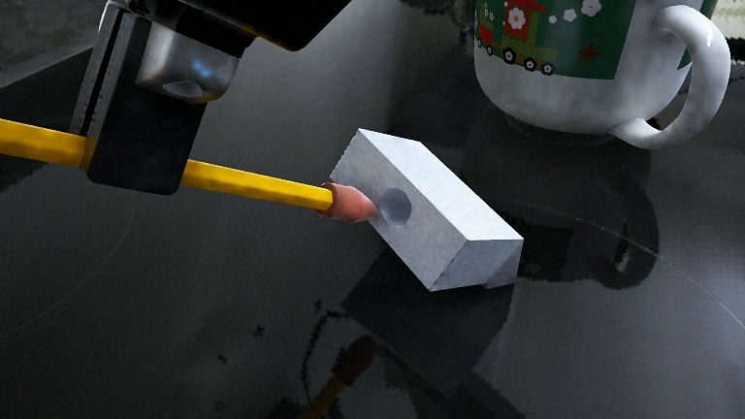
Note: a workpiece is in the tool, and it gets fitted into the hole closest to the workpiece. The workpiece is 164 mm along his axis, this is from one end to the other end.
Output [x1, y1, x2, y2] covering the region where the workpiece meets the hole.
[230, 90, 460, 320]
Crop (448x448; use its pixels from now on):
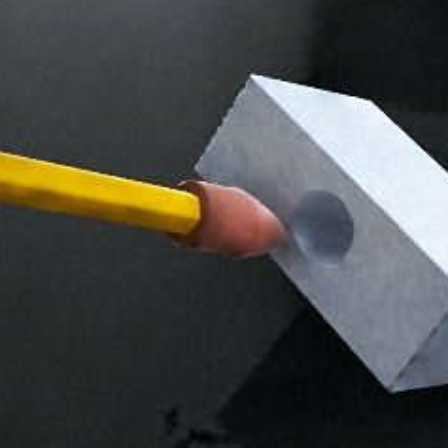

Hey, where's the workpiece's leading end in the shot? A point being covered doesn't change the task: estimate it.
(272, 229)

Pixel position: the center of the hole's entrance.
(322, 226)

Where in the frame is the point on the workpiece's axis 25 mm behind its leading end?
(174, 210)

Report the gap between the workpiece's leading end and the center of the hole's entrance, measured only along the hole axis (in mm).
1.5

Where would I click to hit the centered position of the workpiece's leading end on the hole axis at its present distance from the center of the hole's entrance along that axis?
(317, 226)

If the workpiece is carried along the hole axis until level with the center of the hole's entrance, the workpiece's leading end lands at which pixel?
(277, 230)

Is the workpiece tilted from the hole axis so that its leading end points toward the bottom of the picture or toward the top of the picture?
Down

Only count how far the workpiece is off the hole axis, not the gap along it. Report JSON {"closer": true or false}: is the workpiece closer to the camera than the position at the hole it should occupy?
{"closer": false}

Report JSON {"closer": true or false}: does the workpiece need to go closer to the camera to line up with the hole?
{"closer": true}

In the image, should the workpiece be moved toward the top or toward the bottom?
Top

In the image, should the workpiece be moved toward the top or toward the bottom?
Top

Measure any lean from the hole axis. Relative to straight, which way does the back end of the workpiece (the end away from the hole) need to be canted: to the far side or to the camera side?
Camera side

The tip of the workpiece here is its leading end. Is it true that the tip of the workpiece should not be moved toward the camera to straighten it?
Yes
